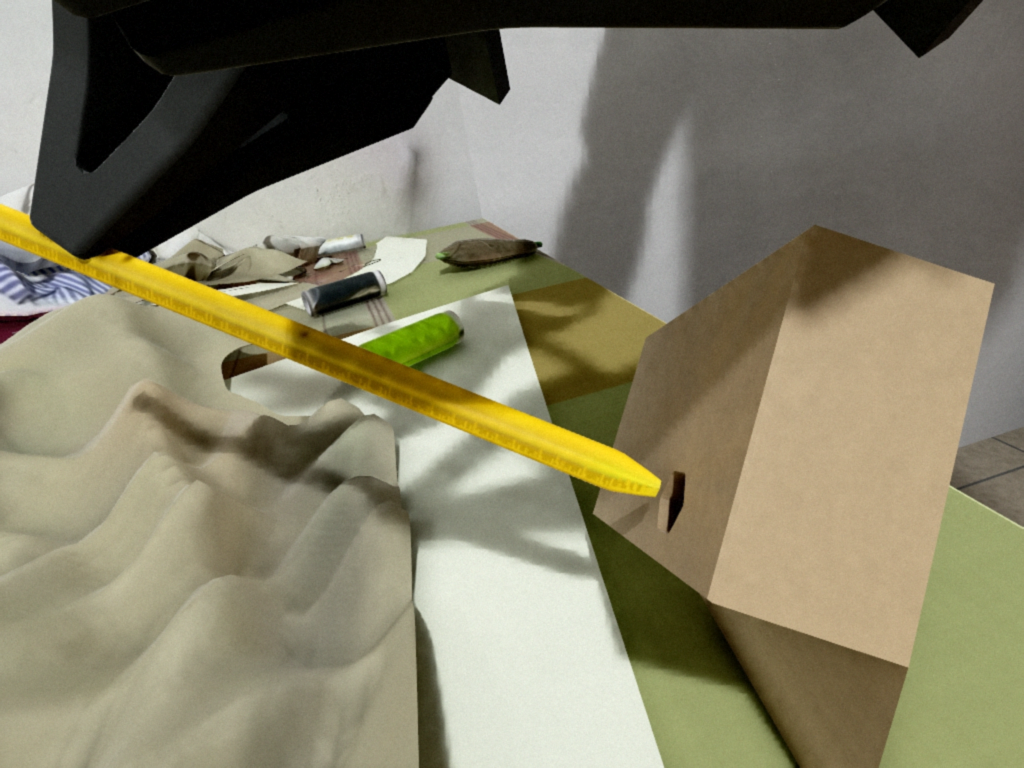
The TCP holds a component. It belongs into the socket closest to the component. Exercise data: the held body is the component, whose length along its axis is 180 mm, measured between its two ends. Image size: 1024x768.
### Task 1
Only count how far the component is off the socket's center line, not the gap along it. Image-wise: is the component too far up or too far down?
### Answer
Too far up

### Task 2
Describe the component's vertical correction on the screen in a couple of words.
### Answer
Move it down

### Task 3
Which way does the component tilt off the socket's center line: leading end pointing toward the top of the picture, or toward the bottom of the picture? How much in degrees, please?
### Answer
down, 4°

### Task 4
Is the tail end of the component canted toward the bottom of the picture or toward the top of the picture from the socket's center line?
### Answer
up

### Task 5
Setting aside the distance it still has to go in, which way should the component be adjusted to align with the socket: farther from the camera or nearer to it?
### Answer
Nearer

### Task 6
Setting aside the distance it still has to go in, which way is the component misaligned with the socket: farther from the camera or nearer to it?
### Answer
Farther

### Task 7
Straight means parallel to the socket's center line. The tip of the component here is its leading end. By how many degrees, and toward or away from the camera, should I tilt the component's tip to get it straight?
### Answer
8 degrees, away from the camera.

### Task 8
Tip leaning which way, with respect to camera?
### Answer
Toward the camera.

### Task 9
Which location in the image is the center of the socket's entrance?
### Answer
[671, 501]

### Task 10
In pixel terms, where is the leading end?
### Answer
[659, 489]

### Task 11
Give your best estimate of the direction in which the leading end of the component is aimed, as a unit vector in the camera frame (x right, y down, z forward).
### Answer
[0.92, 0.36, -0.14]

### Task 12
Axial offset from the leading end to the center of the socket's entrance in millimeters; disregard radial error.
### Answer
1.9 mm

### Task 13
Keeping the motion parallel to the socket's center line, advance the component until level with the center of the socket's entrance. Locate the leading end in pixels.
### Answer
[670, 492]
